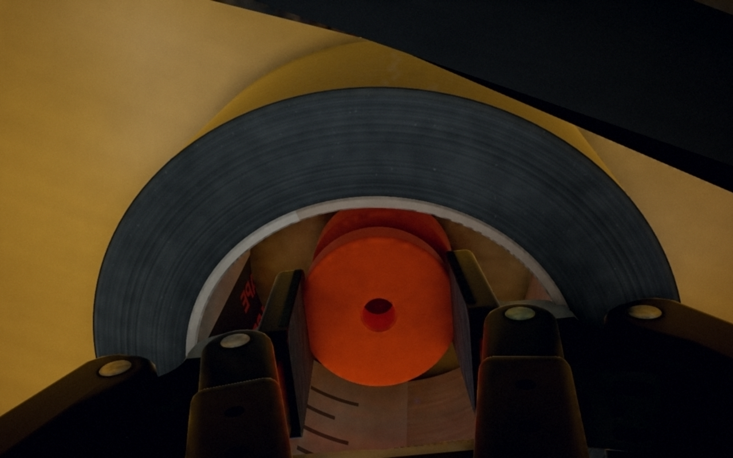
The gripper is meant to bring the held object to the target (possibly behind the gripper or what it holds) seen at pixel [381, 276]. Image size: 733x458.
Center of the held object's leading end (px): (378, 298)
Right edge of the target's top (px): (453, 284)
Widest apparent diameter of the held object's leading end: 151 px
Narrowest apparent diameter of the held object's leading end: 141 px
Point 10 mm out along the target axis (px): (379, 297)
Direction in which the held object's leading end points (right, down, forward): [-0.01, -0.25, 0.97]
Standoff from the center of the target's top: 10.5 mm
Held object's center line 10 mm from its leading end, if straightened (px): (375, 321)
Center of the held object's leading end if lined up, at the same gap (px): (379, 297)
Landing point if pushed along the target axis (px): (380, 277)
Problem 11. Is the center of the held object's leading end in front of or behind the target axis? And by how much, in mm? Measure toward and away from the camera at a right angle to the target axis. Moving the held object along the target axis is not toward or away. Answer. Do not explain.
Behind, 0.3 mm
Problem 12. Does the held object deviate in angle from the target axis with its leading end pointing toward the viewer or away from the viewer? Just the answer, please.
Away
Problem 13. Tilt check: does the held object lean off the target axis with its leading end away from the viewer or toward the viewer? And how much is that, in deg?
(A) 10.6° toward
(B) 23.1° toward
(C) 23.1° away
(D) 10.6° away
D
